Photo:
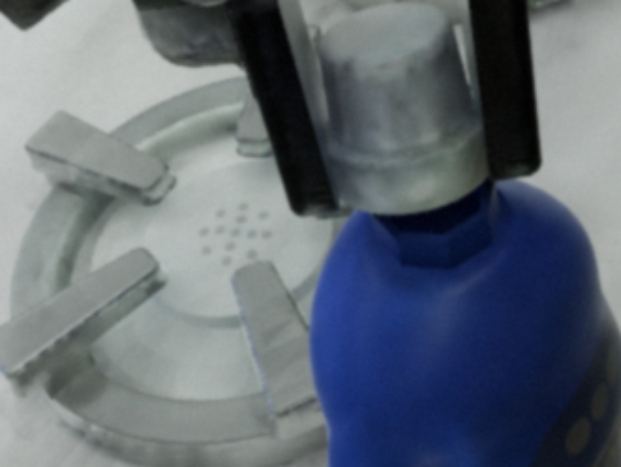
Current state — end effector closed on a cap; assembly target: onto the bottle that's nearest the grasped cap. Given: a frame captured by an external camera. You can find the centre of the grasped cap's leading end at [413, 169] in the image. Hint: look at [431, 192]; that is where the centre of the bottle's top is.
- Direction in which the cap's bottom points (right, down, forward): [0.23, 0.85, 0.48]
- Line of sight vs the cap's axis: 58°
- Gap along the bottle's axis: 4.9 mm
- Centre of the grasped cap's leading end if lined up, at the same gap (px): [426, 170]
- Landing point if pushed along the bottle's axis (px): [418, 191]
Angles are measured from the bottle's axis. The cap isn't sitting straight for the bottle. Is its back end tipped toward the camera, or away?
Away
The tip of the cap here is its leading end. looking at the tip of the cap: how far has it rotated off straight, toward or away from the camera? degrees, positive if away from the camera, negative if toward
-14°
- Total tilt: 14°
